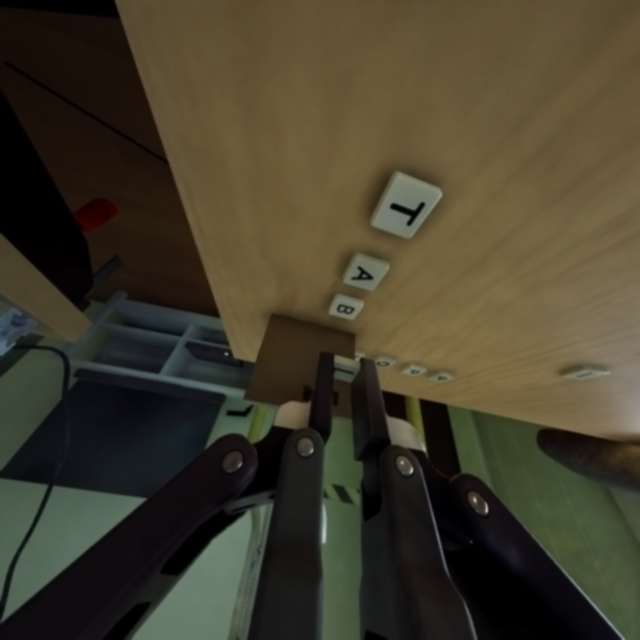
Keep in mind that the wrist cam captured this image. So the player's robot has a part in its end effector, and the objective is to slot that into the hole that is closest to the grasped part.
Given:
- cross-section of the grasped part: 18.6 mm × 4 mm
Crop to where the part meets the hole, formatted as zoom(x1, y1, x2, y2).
zoom(280, 340, 380, 440)
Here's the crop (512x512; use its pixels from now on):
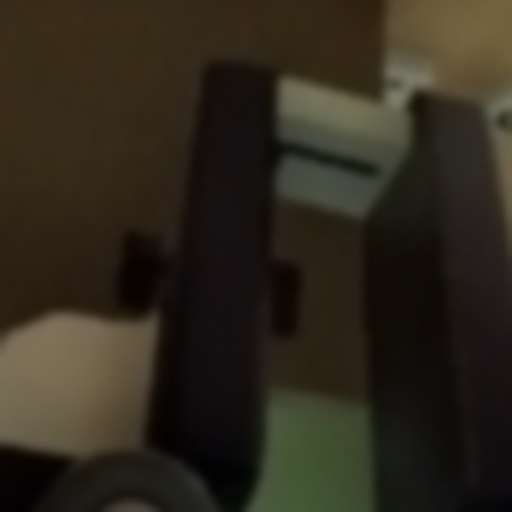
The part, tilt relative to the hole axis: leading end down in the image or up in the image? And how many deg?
Down, 6 degrees
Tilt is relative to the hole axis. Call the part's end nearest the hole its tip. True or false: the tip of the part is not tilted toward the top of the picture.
True
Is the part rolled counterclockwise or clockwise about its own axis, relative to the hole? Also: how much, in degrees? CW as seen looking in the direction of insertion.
Clockwise, 7 degrees
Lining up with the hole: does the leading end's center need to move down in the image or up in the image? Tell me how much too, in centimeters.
Down, 0.56 cm
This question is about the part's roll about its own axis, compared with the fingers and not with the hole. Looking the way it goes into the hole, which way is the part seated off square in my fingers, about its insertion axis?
Clockwise
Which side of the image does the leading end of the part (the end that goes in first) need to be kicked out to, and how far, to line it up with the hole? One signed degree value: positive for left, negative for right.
7°
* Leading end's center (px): (301, 185)
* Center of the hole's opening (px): (210, 284)
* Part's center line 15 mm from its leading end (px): (333, 126)
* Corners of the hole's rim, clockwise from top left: (126, 230), (301, 265), (296, 340), (113, 305)
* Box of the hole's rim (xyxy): [113, 230, 301, 340]
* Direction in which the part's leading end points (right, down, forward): [-0.13, 0.61, 0.78]
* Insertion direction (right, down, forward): [-0.26, 0.51, 0.82]
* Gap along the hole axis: 2.65 cm
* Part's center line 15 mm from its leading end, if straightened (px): (354, 143)
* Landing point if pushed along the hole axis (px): (233, 240)
